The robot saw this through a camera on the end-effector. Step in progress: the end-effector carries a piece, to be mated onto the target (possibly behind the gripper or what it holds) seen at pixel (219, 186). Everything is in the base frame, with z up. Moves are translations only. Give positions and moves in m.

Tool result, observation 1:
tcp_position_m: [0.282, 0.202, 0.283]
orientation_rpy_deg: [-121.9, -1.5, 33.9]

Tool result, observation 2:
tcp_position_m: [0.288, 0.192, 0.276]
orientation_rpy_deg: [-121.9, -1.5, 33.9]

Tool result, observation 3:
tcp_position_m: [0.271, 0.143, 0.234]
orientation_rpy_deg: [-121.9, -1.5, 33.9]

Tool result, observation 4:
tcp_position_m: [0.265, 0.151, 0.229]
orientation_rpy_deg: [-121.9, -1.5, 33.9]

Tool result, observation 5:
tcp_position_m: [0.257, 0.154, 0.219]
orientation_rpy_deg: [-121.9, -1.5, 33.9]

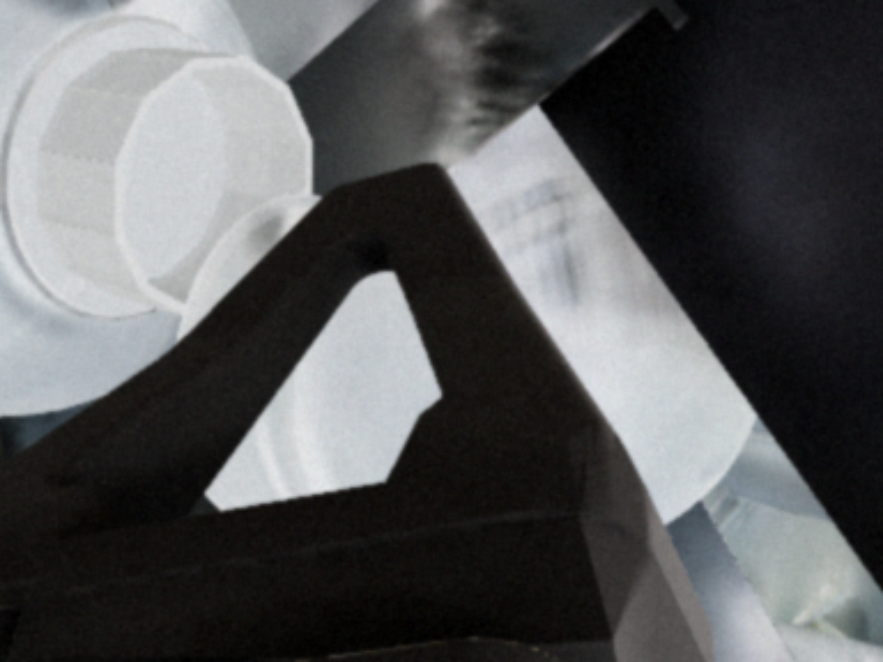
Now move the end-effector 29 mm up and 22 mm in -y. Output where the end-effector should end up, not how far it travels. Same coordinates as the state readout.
[0.257, 0.132, 0.248]

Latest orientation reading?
[-121.9, -1.5, 33.9]

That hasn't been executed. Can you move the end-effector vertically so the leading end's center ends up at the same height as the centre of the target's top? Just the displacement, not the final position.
[0.000, 0.000, -0.018]

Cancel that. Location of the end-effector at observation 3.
[0.271, 0.143, 0.234]
